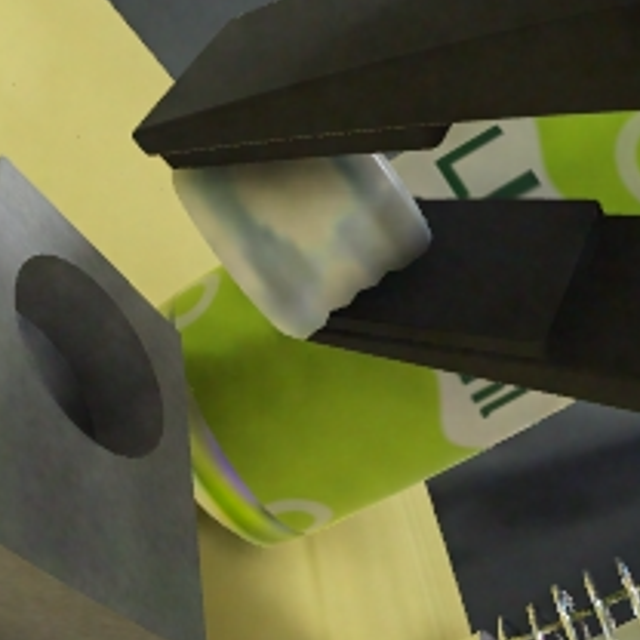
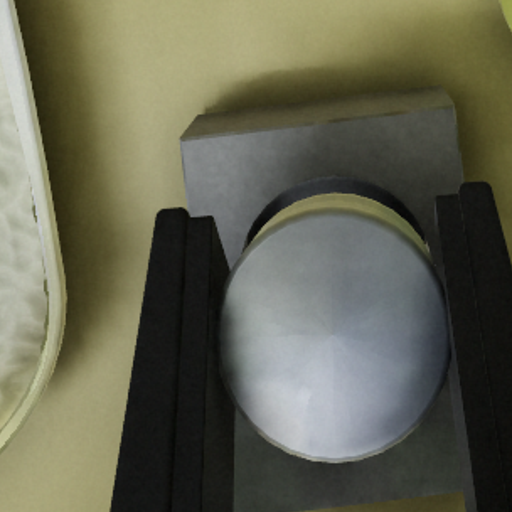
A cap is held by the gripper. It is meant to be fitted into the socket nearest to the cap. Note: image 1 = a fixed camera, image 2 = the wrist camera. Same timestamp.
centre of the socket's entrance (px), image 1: [94, 352]
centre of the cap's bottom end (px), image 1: [232, 255]
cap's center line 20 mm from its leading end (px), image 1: [354, 164]
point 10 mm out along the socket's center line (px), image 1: [152, 318]
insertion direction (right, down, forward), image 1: [-0.81, 0.49, 0.32]
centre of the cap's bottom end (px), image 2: [337, 298]
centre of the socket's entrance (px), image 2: [335, 273]
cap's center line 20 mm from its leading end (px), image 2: [333, 330]
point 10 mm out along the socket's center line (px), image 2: [335, 295]
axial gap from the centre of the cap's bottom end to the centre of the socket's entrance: 23 mm
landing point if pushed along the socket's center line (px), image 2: [337, 248]
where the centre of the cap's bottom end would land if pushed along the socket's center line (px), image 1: [99, 337]

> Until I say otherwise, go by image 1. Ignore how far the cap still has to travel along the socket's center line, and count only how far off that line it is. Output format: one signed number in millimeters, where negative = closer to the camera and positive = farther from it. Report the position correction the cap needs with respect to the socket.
-4

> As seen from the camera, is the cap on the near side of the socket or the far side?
far

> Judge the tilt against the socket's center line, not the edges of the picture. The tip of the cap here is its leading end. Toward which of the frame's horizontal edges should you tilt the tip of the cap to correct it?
Toward the top edge

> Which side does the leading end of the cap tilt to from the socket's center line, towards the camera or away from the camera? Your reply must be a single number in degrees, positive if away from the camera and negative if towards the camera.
-7
